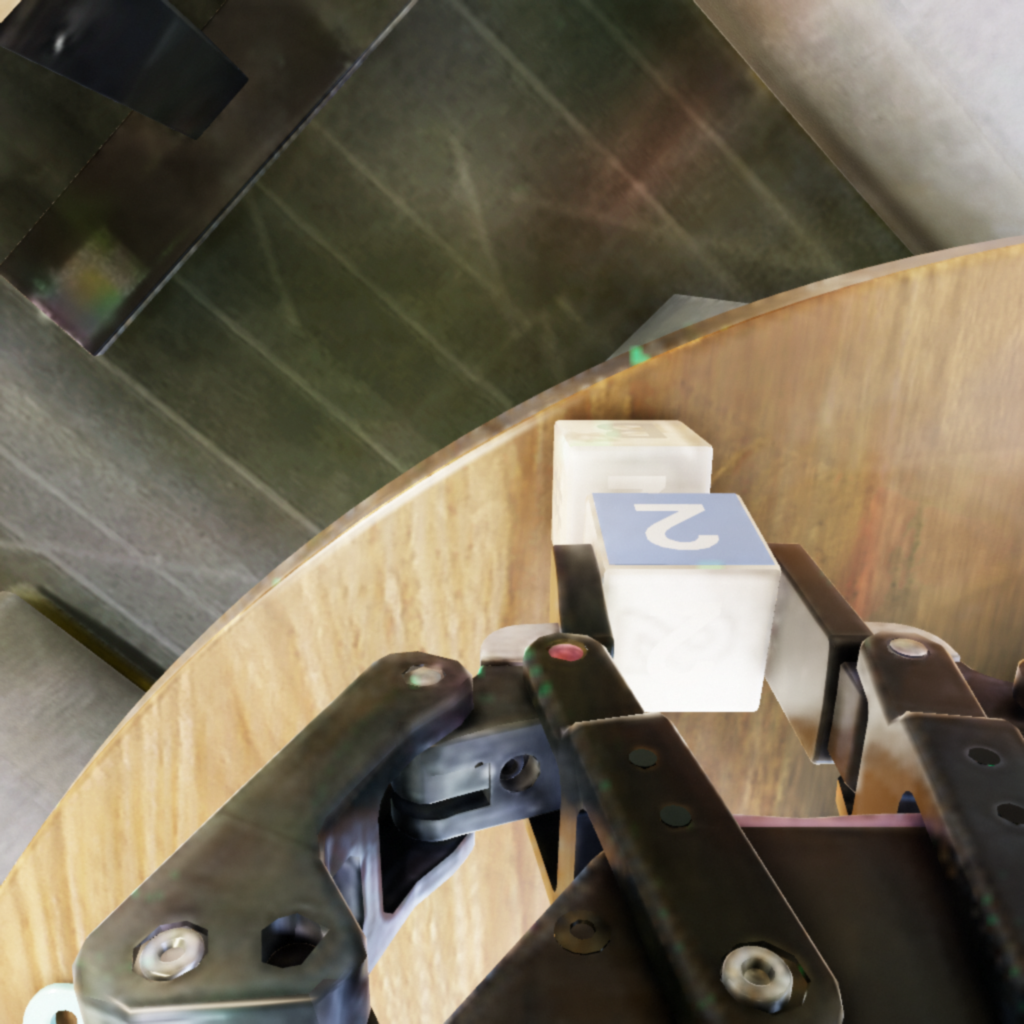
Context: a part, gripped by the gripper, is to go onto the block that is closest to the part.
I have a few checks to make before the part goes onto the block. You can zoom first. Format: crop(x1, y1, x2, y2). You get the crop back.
crop(540, 400, 880, 740)
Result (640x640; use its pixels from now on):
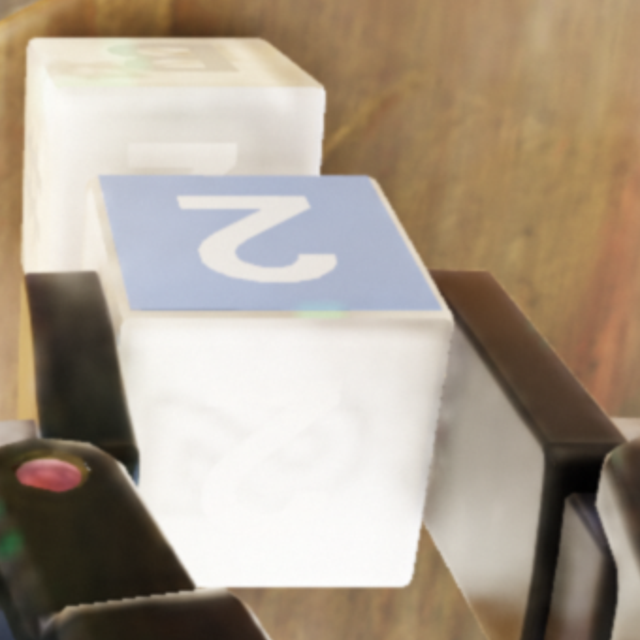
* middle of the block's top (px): (184, 218)
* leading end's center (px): (218, 299)
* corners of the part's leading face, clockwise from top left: (84, 170), (376, 171), (342, 419), (70, 419)
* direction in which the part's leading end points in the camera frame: [-0.03, -0.44, 0.90]
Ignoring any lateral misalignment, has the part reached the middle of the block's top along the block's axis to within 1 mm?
no
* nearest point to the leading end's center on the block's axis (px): (199, 241)
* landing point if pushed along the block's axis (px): (203, 274)
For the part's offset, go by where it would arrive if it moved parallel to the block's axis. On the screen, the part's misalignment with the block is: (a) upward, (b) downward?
(b) downward
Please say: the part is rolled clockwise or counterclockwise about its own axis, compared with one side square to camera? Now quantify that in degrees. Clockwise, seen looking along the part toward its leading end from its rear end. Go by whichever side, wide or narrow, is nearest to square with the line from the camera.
clockwise, 21°
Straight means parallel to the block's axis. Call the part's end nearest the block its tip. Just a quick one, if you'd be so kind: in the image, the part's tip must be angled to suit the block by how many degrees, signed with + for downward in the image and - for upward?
+11°
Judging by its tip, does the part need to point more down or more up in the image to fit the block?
down
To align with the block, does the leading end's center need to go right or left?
left
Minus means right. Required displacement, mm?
2 mm
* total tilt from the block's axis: 11°
